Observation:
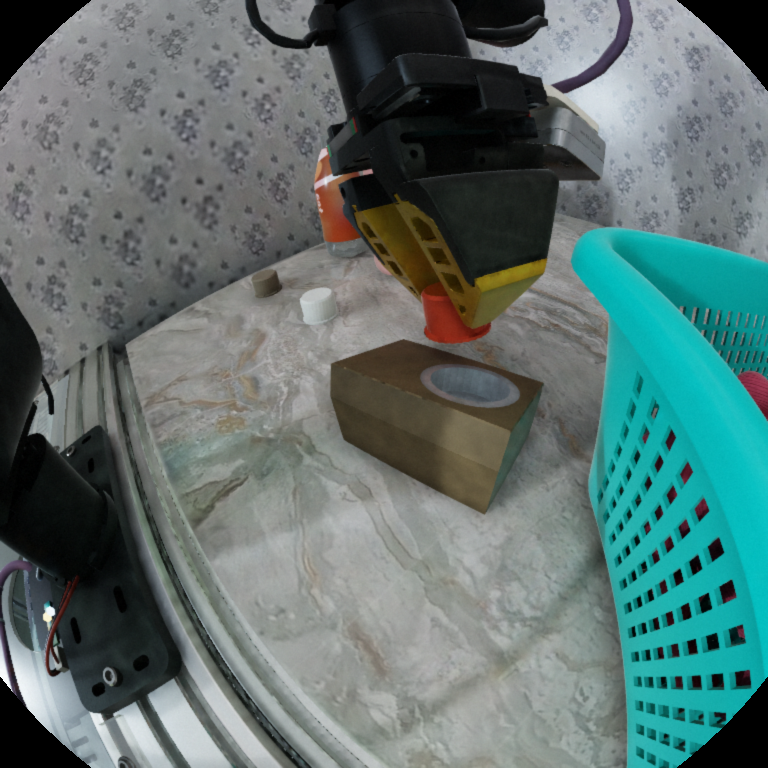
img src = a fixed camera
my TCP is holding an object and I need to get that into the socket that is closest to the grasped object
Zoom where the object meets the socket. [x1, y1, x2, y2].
[390, 280, 550, 440]
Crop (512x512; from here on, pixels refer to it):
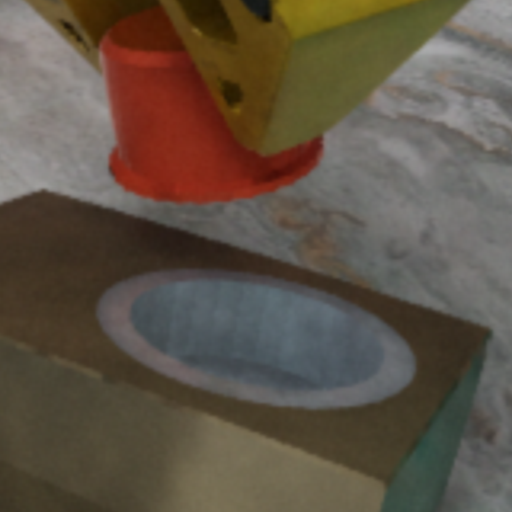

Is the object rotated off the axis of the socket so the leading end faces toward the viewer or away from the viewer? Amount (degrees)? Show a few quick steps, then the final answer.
If it were straight, the object would be seen about 77° from end-on
It's seen about 67° from end-on
Its back end leans 77 - 67 = 10° toward the viewer, so its leading end points away from the viewer
=> away, 10 deg

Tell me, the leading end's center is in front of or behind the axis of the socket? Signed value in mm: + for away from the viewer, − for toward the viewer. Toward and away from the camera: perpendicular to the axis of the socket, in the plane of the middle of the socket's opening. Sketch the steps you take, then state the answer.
Leading end at [216, 155], socket at [258, 329]
Gap along the axis ≈ 17.3 mm
Pushed straight in, it lands at [200, 262]
Its miss has a component of 55.6 px away from the viewer
Scale that way ≈ 2.42 px/mm
Offset = 55.6 / 2.42 = 23.0 mm
=> 23.0

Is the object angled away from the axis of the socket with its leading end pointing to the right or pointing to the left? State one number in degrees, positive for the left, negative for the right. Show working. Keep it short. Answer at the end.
Leading end at [216, 155]
10 mm back along its center line: [208, 93]
If it were straight, that would be at [226, 91]
The difference has a component of 16.3 px to the left
At about 6.74 px/mm, that's 16.3 / 6.74 = 2.4 mm
Its back end leans asin(2.4 / 10) = 14° that way, so its leading end points to the right
=> -14
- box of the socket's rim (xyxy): [129, 280, 384, 390]
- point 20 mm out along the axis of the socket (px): [284, 188]
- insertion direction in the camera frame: [-0.08, 0.91, 0.41]
